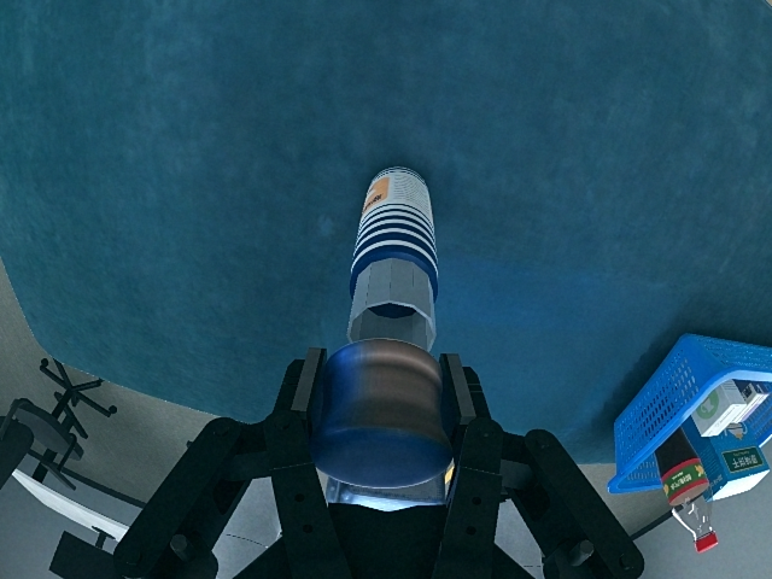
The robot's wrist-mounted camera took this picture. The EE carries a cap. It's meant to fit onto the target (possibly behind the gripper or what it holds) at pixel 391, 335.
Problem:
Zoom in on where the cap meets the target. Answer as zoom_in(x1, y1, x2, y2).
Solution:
zoom_in(260, 240, 520, 500)
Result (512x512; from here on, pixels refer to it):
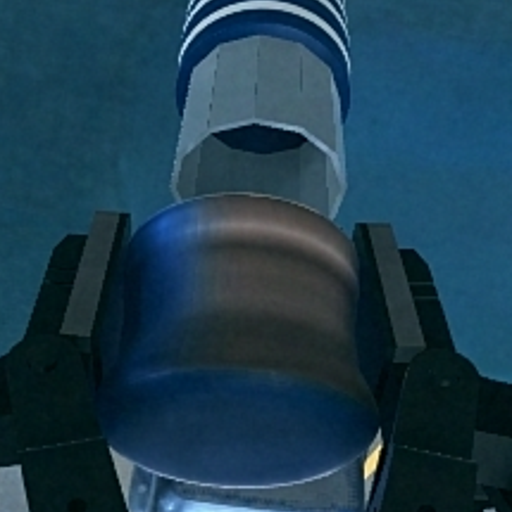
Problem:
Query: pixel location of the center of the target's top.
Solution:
(258, 188)
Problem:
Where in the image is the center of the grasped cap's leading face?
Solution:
(241, 271)
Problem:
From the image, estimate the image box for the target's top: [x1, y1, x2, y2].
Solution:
[170, 118, 346, 248]
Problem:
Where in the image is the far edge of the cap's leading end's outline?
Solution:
(238, 332)
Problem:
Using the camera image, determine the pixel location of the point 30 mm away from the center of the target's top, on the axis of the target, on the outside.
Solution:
(252, 288)
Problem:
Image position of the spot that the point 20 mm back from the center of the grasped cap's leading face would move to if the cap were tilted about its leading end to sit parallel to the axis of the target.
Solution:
(236, 352)
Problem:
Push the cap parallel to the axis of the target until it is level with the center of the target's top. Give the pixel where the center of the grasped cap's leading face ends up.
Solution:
(248, 179)
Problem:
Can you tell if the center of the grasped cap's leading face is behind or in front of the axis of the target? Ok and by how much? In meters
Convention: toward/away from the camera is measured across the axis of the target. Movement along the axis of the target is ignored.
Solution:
in front, 0.003 m
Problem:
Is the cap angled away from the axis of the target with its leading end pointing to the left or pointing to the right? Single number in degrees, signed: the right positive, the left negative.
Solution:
-1
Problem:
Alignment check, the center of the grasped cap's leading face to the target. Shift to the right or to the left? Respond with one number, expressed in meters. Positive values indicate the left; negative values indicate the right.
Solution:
-0.002
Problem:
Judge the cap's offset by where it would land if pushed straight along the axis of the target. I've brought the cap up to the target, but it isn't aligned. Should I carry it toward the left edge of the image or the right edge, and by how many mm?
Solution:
The right edge, 2 mm
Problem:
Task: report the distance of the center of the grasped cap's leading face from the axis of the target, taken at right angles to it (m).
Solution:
0.004 m
